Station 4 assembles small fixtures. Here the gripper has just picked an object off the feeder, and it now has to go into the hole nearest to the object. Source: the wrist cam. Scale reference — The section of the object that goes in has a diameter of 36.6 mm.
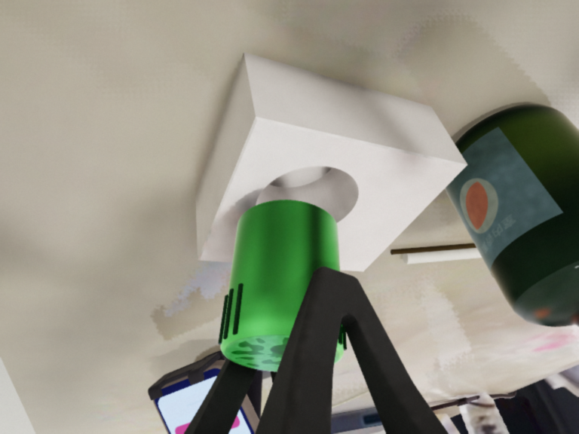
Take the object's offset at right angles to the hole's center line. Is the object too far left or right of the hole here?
left
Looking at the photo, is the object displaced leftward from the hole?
Yes
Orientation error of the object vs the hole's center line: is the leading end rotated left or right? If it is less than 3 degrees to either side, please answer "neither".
right
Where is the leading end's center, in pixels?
x=287, y=230
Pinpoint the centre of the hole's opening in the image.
x=307, y=203
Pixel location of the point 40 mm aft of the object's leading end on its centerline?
x=282, y=338
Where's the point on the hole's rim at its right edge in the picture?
x=358, y=192
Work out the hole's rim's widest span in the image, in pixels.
105 px
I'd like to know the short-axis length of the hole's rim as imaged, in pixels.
65 px
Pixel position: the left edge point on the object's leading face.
x=239, y=233
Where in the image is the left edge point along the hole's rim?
x=256, y=215
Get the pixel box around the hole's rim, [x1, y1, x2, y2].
[255, 166, 358, 234]
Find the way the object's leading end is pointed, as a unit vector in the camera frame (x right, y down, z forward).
[0.03, -0.80, 0.60]
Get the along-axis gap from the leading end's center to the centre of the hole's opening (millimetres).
10.7 mm
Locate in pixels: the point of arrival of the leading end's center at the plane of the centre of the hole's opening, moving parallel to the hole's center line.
x=283, y=208
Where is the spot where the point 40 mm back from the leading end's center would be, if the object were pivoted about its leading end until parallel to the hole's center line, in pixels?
x=309, y=336
